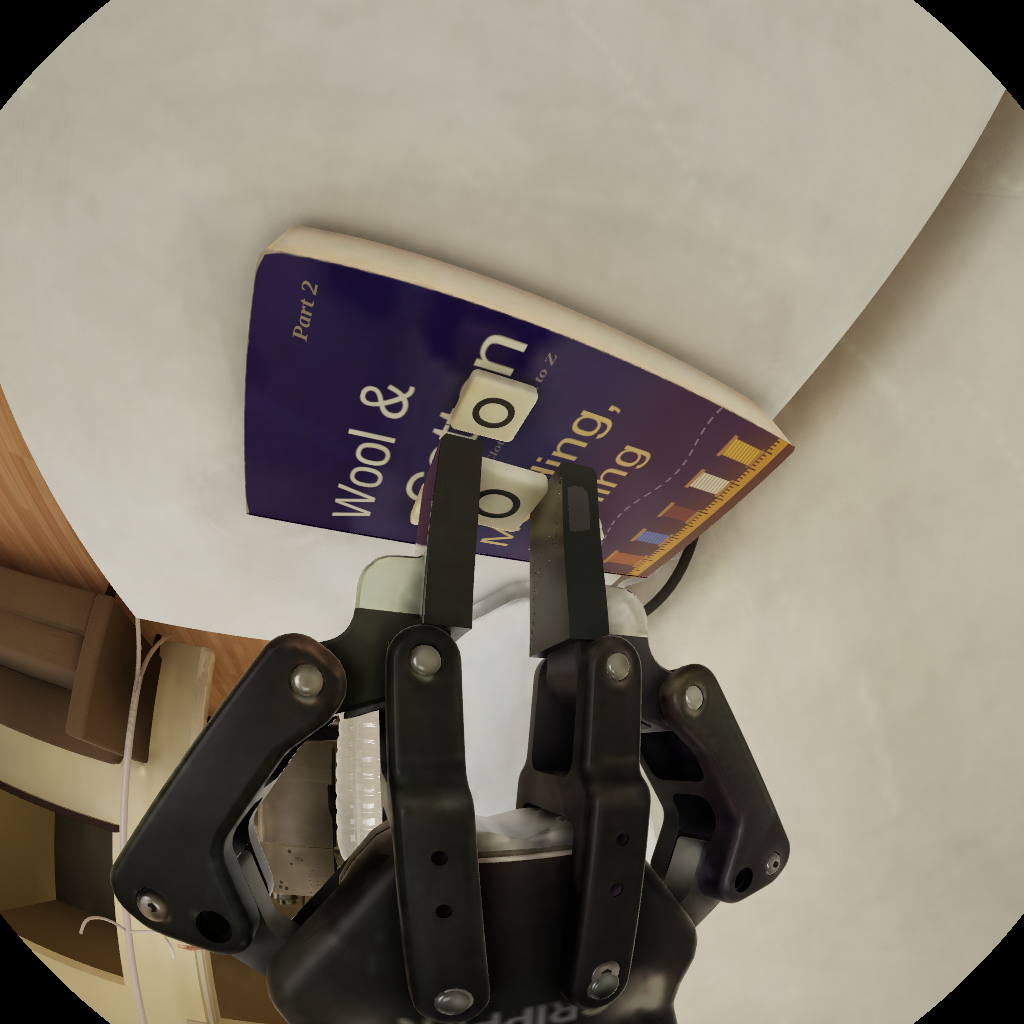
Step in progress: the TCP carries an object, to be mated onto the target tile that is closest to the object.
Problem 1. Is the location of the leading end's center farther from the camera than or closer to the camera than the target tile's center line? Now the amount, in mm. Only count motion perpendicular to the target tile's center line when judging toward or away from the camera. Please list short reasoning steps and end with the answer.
Leading end at (495, 490), target tile at (493, 413)
Gap along the axis ≈ 25.3 mm
Pushed straight on, it lands at (487, 420)
Its miss has a component of 6.8 px farther from the camera
Scale that way ≈ 2.72 px/mm
Offset = 6.8 / 2.72 = 2.5 mm
Final answer: 2.5 mm farther

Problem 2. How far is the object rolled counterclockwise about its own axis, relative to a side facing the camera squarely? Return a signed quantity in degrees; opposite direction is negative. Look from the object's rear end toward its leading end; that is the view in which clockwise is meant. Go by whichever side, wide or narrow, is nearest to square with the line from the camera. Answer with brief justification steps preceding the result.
Across its leading end, its midline runs from (457, 480) to (531, 499)
Square to the camera, that would run from (455, 491) to (535, 489)
So it's rolled about 24° clockwise
Final answer: -24

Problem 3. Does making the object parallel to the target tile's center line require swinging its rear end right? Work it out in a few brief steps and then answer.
Leading end at (495, 490)
10 mm back along its center line: (496, 523)
If it were straight, that would be at (499, 523)
The difference has a component of 3.1 px left
At about 4.42 px/mm, that's 3.1 / 4.42 = 0.7 mm
Its rear end leans asin(0.7 / 10) = 4° that way, so its leading end points right
Final answer: yes

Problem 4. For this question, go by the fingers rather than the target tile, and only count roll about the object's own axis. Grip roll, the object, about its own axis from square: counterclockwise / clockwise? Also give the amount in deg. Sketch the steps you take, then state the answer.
Across its leading end, its midline runs from (457, 480) to (531, 499)
Square in the fingers, that would run from (456, 482) to (532, 497)
So it's rolled about 5° clockwise
Final answer: 5 degrees clockwise
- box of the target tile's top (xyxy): [448, 376, 541, 445]
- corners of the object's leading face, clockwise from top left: (472, 453), (549, 475), (514, 521), (444, 504)
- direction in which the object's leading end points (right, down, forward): [-0.04, -0.79, 0.61]
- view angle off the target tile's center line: 40 degrees
